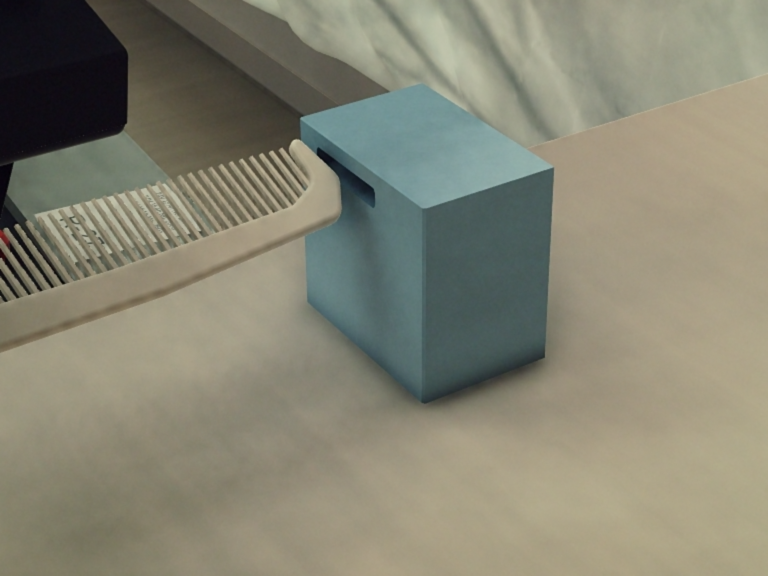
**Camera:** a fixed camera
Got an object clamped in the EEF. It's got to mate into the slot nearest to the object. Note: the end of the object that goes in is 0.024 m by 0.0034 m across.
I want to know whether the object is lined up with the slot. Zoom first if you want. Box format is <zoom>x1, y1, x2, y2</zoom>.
<zoom>0, 0, 430, 430</zoom>
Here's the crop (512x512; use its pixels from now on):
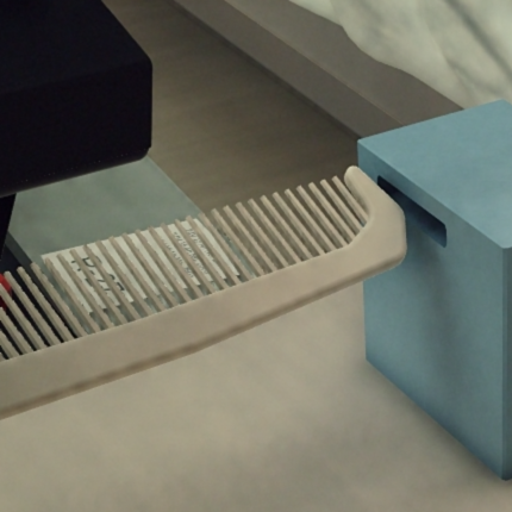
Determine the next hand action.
Twist the object 32 degrees anticlockwise, as seen from its back end. Then push it straight in.
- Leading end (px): [400, 211]
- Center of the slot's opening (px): [411, 210]
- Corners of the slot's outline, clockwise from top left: [376, 173], [446, 225], [446, 249], [377, 197]
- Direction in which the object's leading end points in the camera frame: [0.84, -0.29, 0.45]
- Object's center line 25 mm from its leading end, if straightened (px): [287, 246]
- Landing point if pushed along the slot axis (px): [410, 208]
